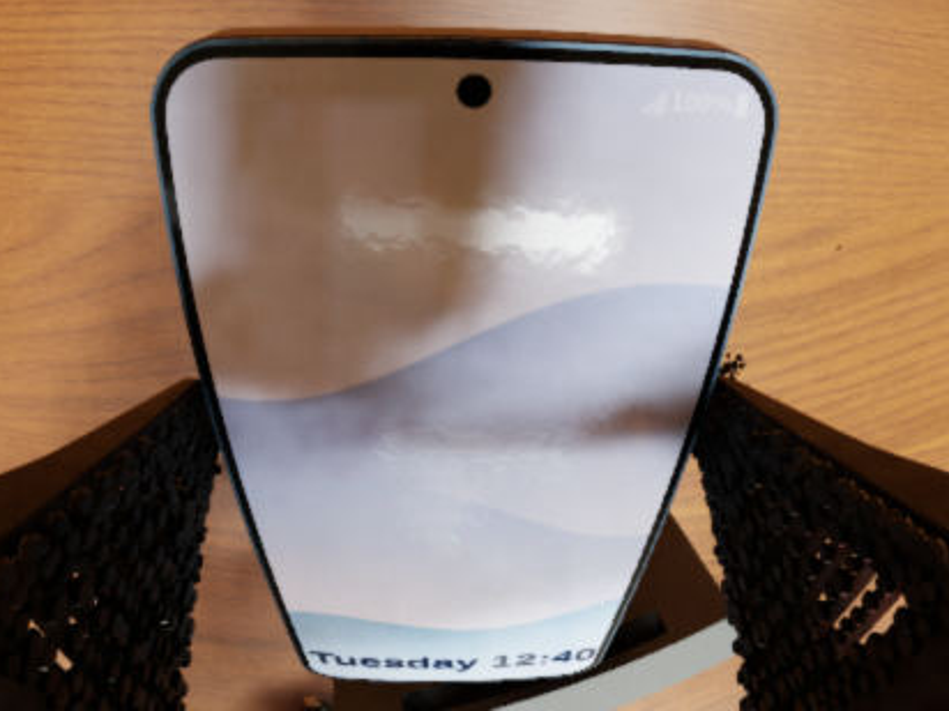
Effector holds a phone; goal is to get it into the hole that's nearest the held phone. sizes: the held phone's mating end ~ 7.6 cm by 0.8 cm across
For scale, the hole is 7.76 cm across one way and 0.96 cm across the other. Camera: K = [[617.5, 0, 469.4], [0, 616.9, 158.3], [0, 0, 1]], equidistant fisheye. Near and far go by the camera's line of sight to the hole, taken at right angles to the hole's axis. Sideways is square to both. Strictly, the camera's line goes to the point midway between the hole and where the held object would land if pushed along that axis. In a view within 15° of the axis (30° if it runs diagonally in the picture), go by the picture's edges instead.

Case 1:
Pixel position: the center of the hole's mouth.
(531, 671)
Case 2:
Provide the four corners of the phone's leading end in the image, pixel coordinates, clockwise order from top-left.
(325, 654), (574, 651), (578, 675), (323, 678)
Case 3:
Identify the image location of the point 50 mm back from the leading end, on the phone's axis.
(454, 586)
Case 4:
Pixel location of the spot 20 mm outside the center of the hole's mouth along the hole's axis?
(508, 638)
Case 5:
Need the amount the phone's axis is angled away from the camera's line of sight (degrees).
22°
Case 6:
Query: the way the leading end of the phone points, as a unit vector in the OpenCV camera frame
[-0.04, 0.94, 0.35]
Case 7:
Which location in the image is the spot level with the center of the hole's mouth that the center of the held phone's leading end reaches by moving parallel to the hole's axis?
(470, 694)
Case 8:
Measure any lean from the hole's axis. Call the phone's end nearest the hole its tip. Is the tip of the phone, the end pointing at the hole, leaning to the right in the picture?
No
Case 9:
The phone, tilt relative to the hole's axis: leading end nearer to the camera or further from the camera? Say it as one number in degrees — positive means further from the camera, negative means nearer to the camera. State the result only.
19
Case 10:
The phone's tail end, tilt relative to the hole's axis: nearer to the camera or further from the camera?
nearer
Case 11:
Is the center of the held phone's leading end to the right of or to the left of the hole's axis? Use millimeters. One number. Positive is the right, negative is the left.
-18
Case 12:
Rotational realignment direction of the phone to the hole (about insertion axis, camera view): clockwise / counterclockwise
counterclockwise
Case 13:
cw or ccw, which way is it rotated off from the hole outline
cw
